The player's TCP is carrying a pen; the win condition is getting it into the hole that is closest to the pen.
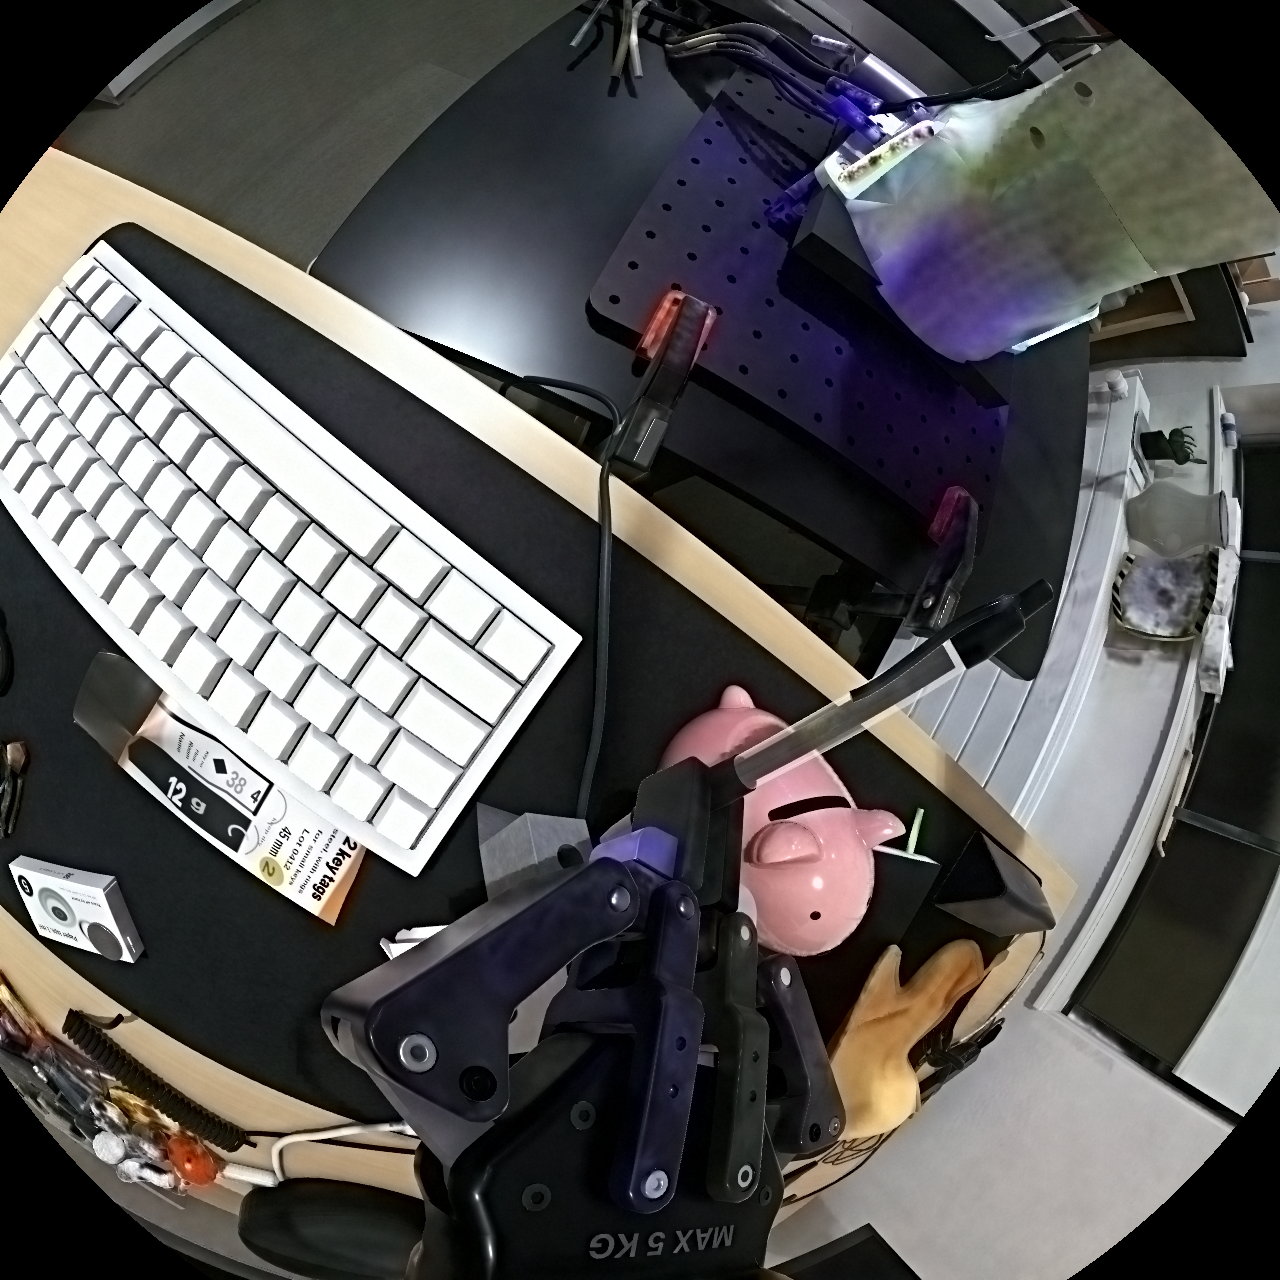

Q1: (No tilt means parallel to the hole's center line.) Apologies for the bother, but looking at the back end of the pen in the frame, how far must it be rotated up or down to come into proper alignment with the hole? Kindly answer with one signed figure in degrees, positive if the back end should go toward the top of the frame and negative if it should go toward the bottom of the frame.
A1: +5°

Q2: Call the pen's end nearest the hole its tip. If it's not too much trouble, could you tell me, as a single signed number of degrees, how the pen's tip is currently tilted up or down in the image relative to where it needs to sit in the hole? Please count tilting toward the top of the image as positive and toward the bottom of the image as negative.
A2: +5°

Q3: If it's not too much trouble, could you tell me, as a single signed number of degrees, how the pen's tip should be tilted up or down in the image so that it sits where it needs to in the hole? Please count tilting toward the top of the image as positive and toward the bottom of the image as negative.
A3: -5°

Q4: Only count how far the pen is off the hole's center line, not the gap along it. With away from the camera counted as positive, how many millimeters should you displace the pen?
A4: -2.3 mm

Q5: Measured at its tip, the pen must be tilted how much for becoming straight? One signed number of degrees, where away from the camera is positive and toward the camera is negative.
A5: -2°

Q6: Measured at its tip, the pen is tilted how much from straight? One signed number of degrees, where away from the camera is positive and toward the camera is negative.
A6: +2°

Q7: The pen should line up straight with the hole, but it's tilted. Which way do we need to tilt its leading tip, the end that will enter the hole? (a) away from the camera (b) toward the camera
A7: b
